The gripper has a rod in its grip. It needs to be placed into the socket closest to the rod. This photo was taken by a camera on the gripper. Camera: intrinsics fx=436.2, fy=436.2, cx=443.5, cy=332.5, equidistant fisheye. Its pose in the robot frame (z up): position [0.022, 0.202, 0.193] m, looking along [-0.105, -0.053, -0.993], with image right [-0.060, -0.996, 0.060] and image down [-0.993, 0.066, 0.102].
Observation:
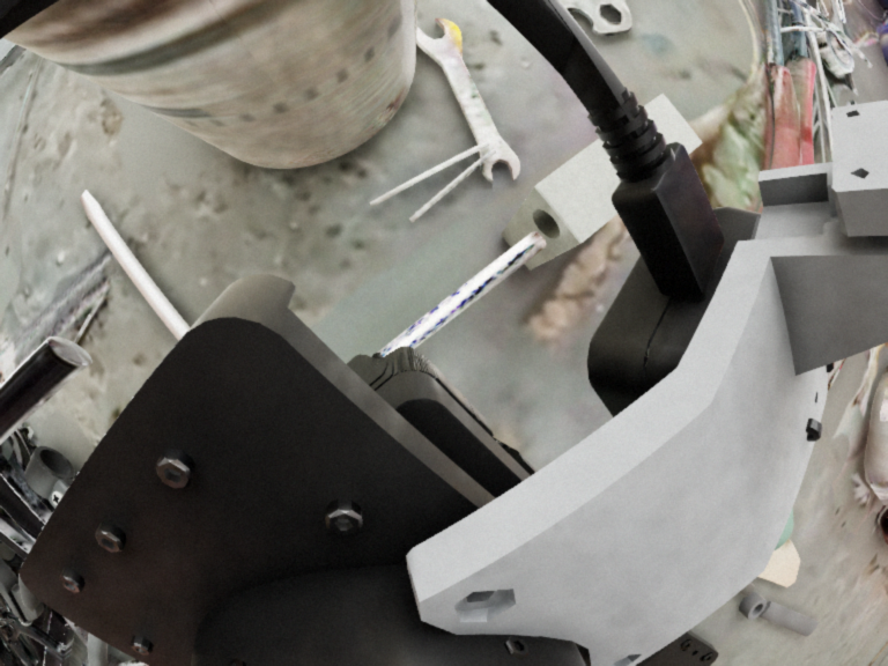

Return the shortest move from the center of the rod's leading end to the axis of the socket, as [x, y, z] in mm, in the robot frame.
[1.9, 1.4, -0.6]

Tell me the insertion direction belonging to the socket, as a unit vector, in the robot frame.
[0.58, -0.82, 0.00]

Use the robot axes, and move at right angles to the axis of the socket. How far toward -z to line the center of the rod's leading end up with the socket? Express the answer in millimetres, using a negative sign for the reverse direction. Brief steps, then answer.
Move toward the bottom of the picture ≈ -2.4 mm, along [-0.81, -0.58, 0.08]
Move away from the viewer ≈ 0.4 mm, along [-0.06, -0.04, -1.00]
z: -2.4 × 0.08 + 0.4 × -1.0 = -0.6 mm
Final answer: 0.6

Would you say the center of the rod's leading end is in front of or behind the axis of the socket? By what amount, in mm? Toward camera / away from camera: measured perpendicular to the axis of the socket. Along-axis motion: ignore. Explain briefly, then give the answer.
Leading end at [540, 238], socket at [545, 224]
Gap along the axis ≈ 4.7 mm
Pushed straight in, it lands at [550, 229]
Its miss has a component of 0.4 px toward the viewer
Scale that way ≈ 0.99 px/mm
Offset = 0.4 / 0.99 = 0.4 mm
Final answer: In front, 0.4 mm
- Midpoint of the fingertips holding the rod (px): [356, 376]
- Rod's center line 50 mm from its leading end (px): [414, 335]
